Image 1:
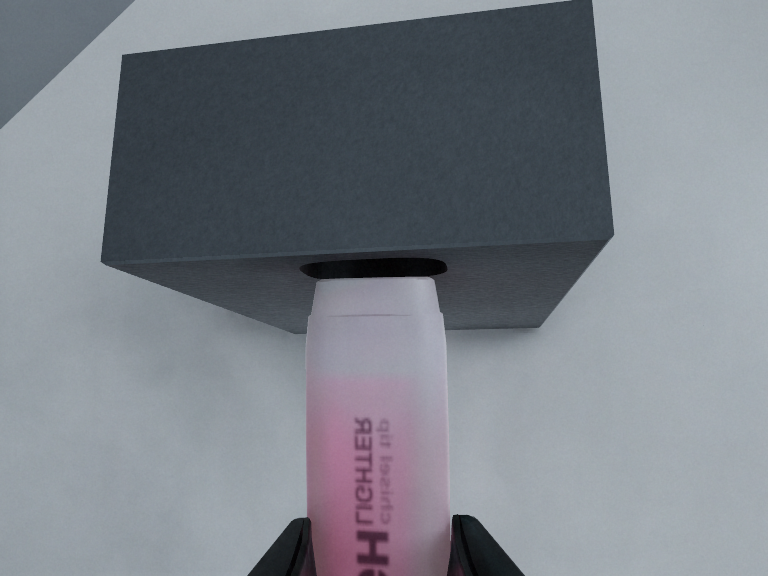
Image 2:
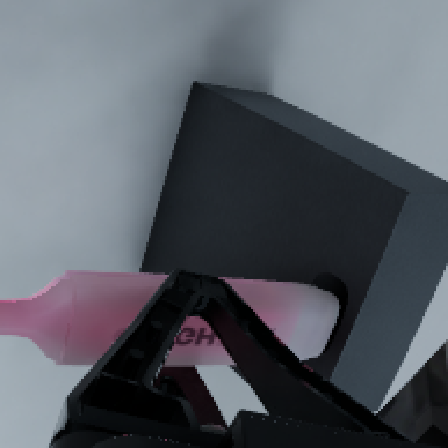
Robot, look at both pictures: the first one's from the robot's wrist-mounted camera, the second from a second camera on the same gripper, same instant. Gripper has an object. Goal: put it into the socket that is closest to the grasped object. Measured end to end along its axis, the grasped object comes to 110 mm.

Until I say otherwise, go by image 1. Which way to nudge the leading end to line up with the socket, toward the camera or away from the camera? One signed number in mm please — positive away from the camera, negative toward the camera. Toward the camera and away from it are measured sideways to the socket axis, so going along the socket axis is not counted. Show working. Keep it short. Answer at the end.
Image 1: leading end at (375, 278), socket at (373, 269)
Image 2: leading end at (322, 324), socket at (320, 314)
Let g be the gap along the axis, d the offset away from image 1's camera, and s the offset to the right in image 1
s ≈ 0.3 mm
In image 1 it looks 1.4 mm out along the axis: 0.97 g + 0.24 d = 1.4
In image 2 it looks 2.9 mm across the axis (down is positive): -0.76 d + 0.65 s = 2.9
Solving: g = 2.3 mm, d = -3.6 mm
=> 3.6

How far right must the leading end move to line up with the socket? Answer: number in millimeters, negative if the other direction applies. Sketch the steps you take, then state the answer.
Leading end at (375, 278), socket at (373, 269)
Gap along the axis ≈ 2.4 mm
Pushed straight in, it lands at (375, 264)
Its miss has a component of 1.7 px right
Scale that way ≈ 5.64 px/mm
Offset = 1.7 / 5.64 = 0.3 mm
=> -0.3

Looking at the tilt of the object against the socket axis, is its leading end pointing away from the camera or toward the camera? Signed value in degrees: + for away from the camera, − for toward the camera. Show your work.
If it were straight, the object would be seen about 77° from end-on
It's seen about 88° from end-on
Its back end leans 88 - 77 = 11° away from the camera, so its leading end points toward the camera
=> -11

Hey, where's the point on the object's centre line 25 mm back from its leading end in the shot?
(377, 422)

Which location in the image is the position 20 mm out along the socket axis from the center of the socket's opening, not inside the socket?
(373, 382)

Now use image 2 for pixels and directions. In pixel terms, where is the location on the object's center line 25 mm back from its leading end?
(254, 323)

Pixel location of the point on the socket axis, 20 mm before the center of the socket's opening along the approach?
(275, 322)

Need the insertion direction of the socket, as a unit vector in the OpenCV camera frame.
[0.75, -0.04, 0.66]

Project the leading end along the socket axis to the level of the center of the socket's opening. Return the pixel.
(327, 323)

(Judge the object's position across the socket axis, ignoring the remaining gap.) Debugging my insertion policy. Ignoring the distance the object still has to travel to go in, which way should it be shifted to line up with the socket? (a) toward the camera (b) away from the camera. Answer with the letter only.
b

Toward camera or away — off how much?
2.1 mm toward the camera.
